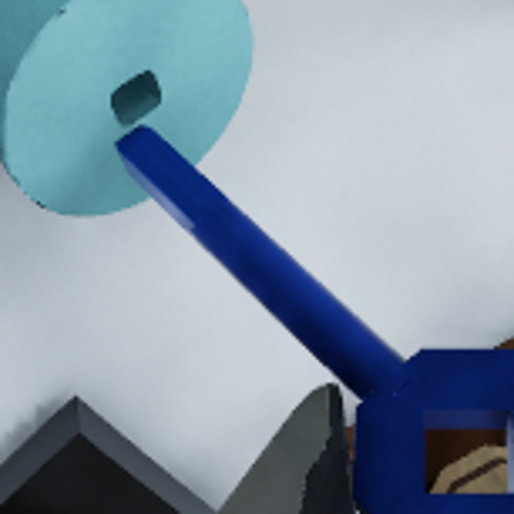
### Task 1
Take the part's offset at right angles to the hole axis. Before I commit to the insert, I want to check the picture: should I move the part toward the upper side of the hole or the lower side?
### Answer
Move it toward the upper side in the picture.

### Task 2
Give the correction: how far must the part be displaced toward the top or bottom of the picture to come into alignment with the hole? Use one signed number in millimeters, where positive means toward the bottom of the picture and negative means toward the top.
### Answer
-7 mm

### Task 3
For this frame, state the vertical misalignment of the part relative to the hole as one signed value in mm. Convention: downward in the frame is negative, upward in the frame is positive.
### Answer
-7 mm

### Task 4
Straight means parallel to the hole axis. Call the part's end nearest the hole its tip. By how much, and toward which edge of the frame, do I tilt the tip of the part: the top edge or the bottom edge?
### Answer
2° toward the top edge
